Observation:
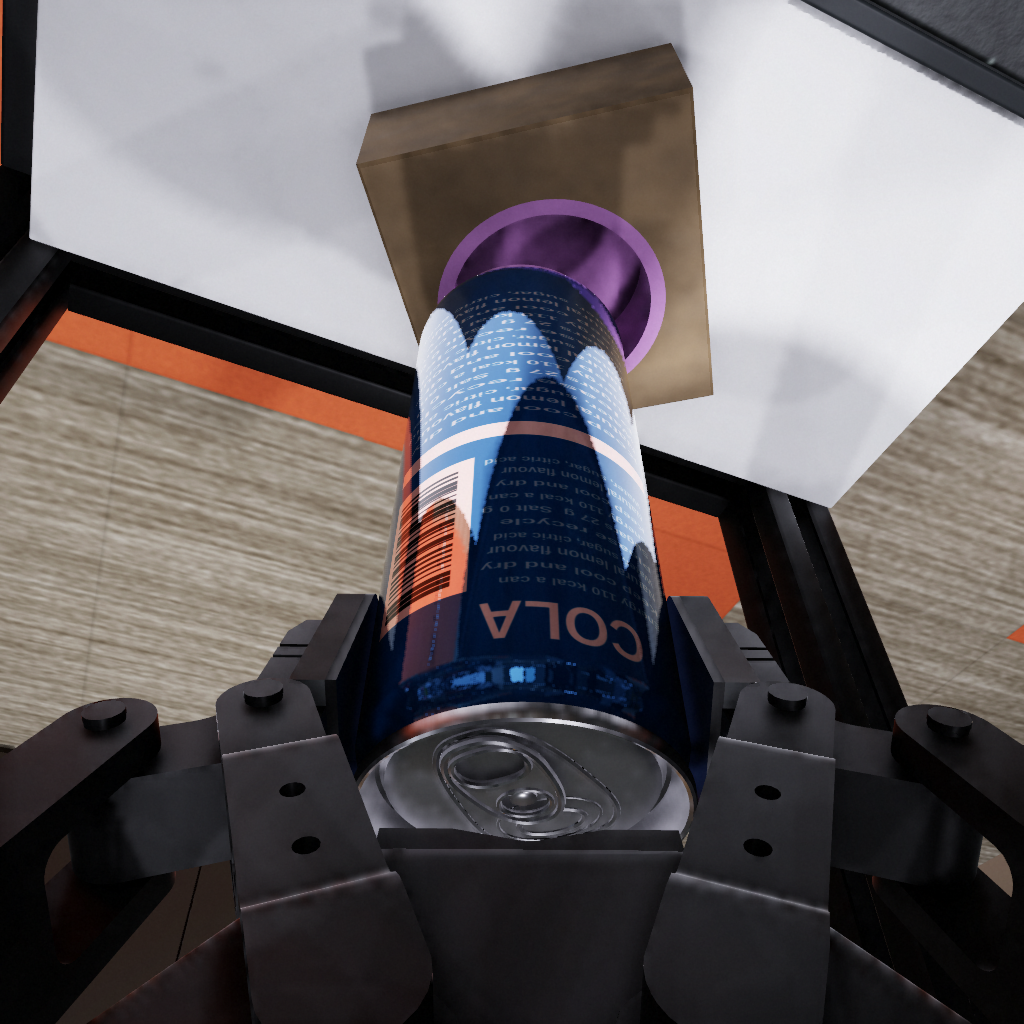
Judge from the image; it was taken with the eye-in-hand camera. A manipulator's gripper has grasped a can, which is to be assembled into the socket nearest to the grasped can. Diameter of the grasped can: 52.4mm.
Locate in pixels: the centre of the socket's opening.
[551, 309]
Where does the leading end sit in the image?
[520, 344]
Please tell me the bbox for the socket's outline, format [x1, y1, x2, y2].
[452, 214, 650, 391]
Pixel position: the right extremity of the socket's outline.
[650, 303]
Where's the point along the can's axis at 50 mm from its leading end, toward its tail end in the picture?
[521, 463]
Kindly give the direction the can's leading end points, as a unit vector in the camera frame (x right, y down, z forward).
[0.00, -0.67, 0.74]
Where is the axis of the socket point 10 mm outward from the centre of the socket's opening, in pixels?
[553, 329]
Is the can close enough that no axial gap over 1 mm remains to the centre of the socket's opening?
no
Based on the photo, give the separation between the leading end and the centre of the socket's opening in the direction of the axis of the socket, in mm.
14 mm
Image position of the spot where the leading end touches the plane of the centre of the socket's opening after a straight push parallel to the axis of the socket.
[519, 316]
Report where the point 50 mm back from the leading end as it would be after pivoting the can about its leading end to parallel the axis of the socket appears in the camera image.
[524, 468]
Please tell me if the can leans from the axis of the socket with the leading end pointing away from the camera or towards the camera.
away
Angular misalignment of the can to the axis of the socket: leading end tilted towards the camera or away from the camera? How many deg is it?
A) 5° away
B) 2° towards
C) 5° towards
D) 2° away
D
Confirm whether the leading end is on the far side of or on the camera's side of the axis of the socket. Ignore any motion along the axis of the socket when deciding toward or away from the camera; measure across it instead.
far side
